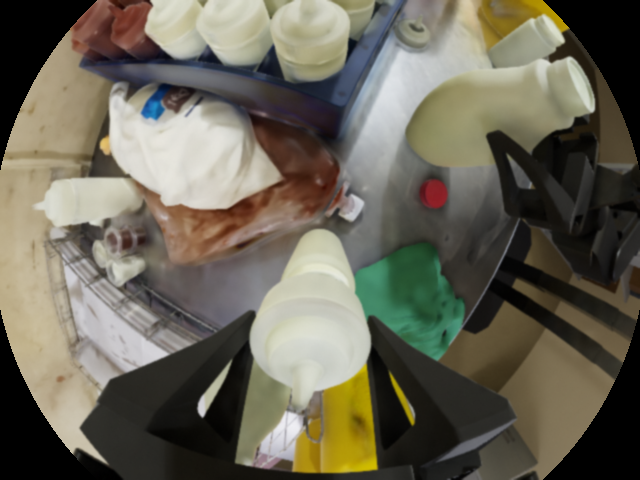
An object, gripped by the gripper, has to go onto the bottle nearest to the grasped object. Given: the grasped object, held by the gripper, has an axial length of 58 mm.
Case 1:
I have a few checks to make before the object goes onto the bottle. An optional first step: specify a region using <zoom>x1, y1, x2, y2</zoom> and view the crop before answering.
<zoom>230, 190, 480, 440</zoom>
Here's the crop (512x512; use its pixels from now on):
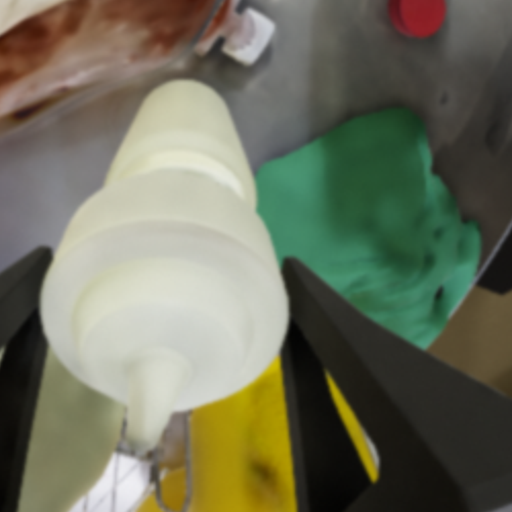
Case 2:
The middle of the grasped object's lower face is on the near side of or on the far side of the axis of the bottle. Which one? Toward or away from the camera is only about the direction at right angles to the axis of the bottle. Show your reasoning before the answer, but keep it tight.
Leading end at (167,270), bottle at (177,238)
Gap along the axis ≈ 31.7 mm
Pushed straight on, it lands at (171,217)
Its miss has a component of 20.7 px to the near side
Scale that way ≈ 2.78 px/mm
Offset = 20.7 / 2.78 = 7.4 mm
Answer: Near side
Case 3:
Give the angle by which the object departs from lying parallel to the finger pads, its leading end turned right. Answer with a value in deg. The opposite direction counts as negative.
0
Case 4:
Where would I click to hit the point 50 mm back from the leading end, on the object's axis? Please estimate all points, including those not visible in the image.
(156,426)
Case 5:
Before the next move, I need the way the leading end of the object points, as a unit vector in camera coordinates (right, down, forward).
[0.00, -0.20, 0.98]
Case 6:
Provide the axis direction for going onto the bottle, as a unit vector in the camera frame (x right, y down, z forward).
[0.01, -0.20, 0.98]
